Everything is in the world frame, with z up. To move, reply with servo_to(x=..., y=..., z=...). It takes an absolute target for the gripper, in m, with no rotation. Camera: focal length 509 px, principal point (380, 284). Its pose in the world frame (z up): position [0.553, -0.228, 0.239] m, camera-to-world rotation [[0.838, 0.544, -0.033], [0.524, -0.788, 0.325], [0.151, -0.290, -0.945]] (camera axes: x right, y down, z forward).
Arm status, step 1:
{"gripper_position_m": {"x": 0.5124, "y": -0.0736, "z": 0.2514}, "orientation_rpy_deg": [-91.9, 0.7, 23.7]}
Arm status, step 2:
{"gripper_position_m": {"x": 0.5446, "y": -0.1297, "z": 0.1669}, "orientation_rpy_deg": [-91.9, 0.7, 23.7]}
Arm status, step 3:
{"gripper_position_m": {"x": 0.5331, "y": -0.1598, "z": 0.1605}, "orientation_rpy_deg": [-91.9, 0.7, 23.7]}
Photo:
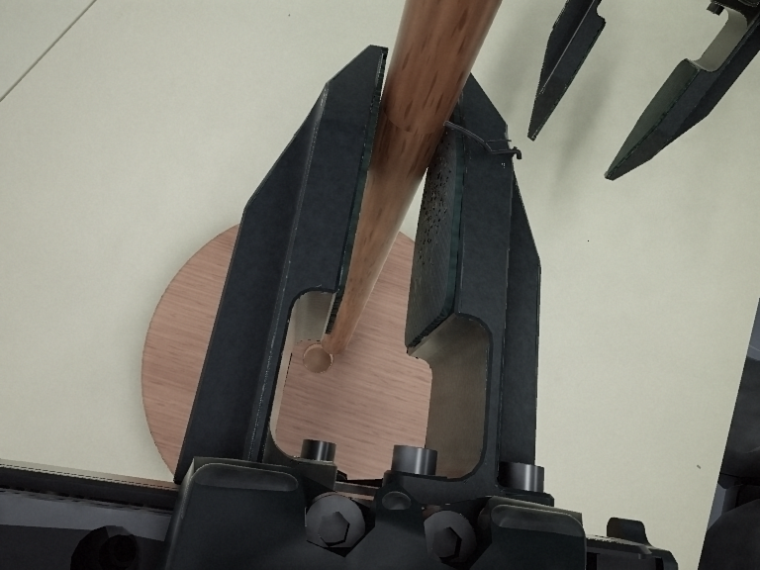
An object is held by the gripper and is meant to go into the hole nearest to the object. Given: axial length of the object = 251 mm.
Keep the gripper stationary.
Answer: servo_to(x=0.5331, y=-0.1598, z=0.1605)
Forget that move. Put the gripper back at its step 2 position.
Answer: servo_to(x=0.5446, y=-0.1297, z=0.1669)
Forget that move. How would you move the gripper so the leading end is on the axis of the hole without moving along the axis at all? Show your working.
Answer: Now at {"x": 0.5331, "y": -0.1598, "z": 0.1605}
Move by {"x": -0.0019, "y": -0.0095, "z": 0.0000}
x: 0.5331 - 0.0019 = 0.5312
y: -0.1598 - 0.0095 = -0.1693
z: 0.1605 + 0.0000 = 0.1605
So: servo_to(x=0.5312, y=-0.1693, z=0.1605)
